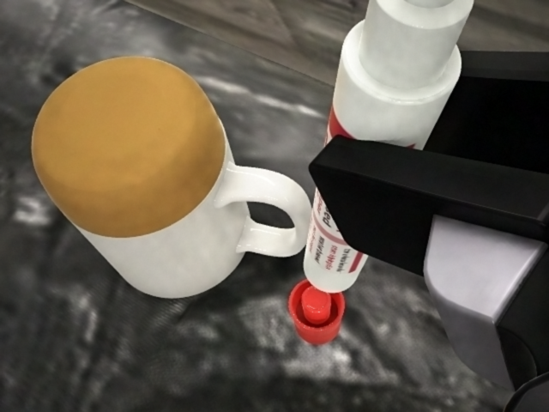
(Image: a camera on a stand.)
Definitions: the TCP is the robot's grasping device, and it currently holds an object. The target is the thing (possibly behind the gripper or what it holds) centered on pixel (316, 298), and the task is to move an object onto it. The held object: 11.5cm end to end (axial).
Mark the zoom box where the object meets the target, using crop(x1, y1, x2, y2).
crop(280, 200, 410, 330)
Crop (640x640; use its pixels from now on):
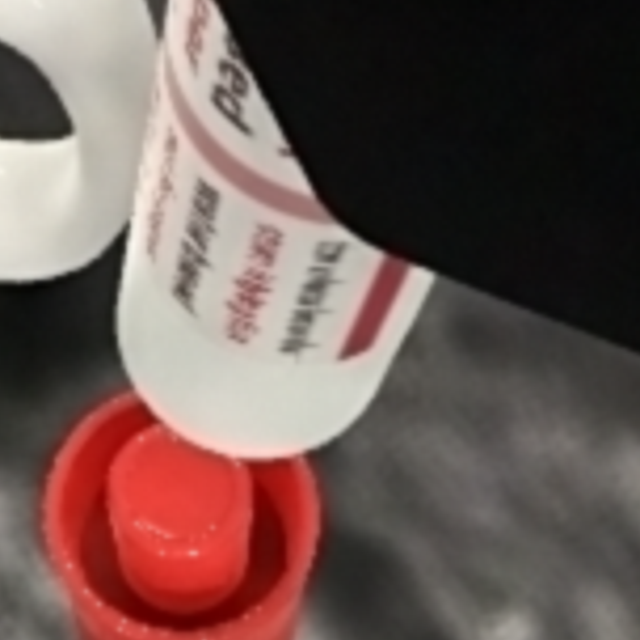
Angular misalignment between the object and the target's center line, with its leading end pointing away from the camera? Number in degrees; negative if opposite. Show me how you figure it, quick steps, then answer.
Leading end at (251, 329)
20 mm back along its center line: (291, 211)
If it were straight, that would be at (254, 194)
The difference has a component of 16.5 px towards the camera
At about 16.67 px/mm, that's 16.5 / 16.67 = 1.0 mm
Its top leans asin(1.0 / 20) = 3° that way, so its leading end points away from the camera
So: 3
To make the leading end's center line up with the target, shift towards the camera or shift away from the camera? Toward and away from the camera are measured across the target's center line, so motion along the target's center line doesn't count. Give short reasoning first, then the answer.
Leading end at (251, 329), target at (179, 488)
Gap along the axis ≈ 14.1 mm
Pushed straight on, it lands at (250, 407)
Its miss has a component of 80.2 px away from the camera
Scale that way ≈ 14.45 px/mm
Offset = 80.2 / 14.45 = 5.6 mm
So: Towards
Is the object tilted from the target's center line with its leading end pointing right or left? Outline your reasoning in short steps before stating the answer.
Leading end at (251, 329)
20 mm back along its center line: (291, 211)
If it were straight, that would be at (254, 194)
The difference has a component of 36.5 px right
At about 18.27 px/mm, that's 36.5 / 18.27 = 2.0 mm
Its top leans asin(2.0 / 20) = 6° that way, so its leading end points left
So: Left
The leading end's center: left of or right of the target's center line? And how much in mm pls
4.8 mm right
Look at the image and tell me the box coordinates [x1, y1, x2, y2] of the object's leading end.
[116, 202, 387, 461]
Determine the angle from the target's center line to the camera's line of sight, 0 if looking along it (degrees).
18
